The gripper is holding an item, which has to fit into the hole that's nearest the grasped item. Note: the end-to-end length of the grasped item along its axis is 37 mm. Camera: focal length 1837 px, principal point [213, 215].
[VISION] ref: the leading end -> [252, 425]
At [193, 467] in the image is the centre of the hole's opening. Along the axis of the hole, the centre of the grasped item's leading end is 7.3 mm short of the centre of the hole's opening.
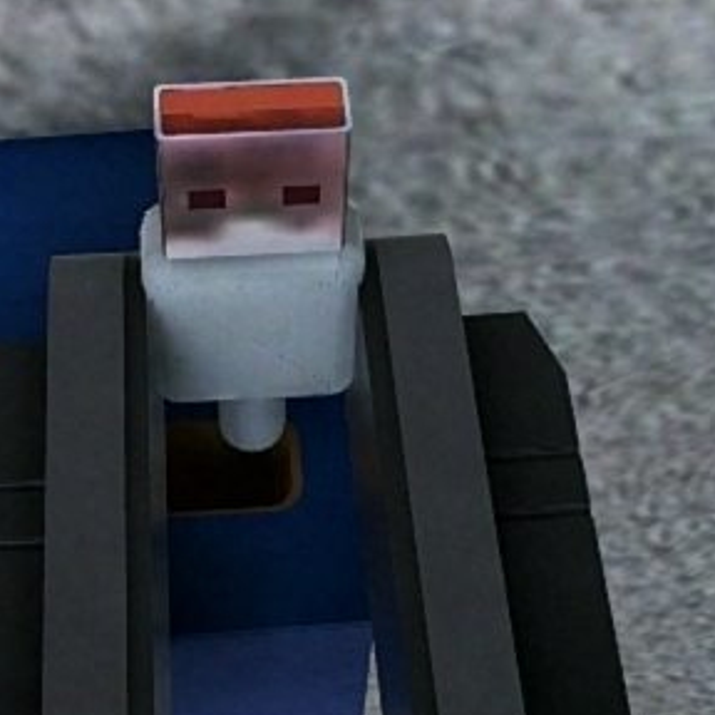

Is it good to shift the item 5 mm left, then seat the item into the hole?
No. Swing the item's tail end 5 degrees closer to the camera, pivoting on its leading end. Then make that move, and push it straight in.
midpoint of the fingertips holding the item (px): [256, 391]
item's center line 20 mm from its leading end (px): [251, 271]
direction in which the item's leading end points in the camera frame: [0.02, 0.62, 0.78]
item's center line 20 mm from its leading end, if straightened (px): [248, 292]
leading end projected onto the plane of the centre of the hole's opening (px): [253, 466]
